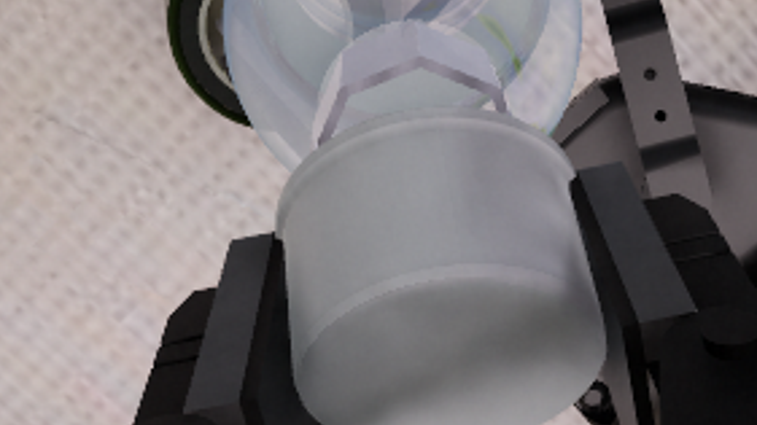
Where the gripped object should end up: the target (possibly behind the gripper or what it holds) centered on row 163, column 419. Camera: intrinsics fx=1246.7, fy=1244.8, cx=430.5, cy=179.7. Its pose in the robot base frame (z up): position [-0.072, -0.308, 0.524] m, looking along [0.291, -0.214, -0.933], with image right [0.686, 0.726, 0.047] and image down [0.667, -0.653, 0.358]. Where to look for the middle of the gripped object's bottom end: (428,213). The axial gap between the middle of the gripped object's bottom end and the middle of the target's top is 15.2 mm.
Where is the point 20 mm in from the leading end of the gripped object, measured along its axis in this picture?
(451,361)

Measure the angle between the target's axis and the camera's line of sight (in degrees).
20 degrees

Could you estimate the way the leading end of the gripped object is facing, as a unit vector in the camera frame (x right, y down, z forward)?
[-0.12, -0.73, 0.67]

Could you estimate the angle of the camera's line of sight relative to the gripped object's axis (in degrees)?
50 degrees

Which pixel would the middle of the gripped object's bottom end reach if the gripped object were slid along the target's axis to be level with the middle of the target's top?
(422,166)

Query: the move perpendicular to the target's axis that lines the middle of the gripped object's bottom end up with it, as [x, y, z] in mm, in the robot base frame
[-0.6, 0.0, 0.0]

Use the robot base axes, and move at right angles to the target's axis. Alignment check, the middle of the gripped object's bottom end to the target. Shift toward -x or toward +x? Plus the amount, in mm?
-x, 0.6 mm

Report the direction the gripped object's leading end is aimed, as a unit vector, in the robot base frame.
[-0.38, 0.25, -0.89]

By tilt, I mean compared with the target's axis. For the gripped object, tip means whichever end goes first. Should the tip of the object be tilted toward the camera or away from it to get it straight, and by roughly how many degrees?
Away from the camera, 27°

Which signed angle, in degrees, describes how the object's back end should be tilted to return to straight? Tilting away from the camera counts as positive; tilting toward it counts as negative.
-27°

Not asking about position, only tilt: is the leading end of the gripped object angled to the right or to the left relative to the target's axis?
Left

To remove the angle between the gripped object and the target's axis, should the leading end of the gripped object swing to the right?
Yes

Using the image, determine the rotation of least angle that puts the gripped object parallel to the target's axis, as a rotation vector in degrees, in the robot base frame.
[-15, -22, 0]
